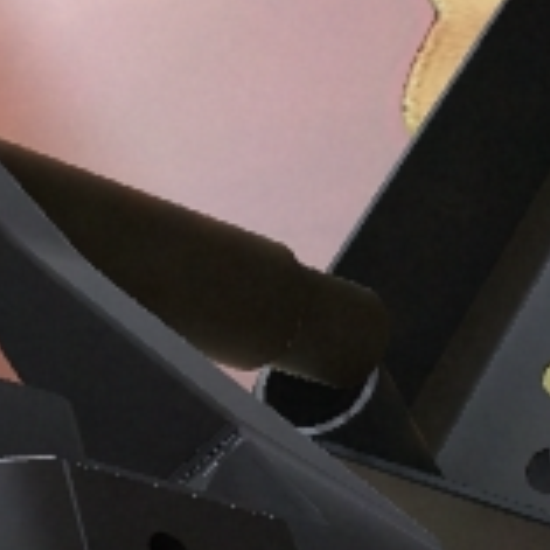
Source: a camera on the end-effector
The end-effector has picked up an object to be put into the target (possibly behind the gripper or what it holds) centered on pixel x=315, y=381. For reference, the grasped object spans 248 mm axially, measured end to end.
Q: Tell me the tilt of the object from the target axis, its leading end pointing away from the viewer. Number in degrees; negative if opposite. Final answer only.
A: 8
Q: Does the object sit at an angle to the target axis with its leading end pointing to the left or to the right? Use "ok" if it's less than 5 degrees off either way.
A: right
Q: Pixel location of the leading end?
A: [351, 337]
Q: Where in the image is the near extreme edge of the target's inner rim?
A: [336, 416]
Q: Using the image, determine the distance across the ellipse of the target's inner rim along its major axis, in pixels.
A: 107 px
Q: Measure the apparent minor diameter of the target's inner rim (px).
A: 78 px
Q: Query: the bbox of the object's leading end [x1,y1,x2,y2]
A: [313, 286, 392, 389]
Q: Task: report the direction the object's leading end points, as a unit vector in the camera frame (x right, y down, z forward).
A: [0.80, 0.32, 0.51]
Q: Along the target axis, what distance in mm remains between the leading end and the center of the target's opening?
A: 3.6 mm
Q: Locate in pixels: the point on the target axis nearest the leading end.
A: [304, 364]
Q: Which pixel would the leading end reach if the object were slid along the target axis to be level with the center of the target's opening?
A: [362, 354]
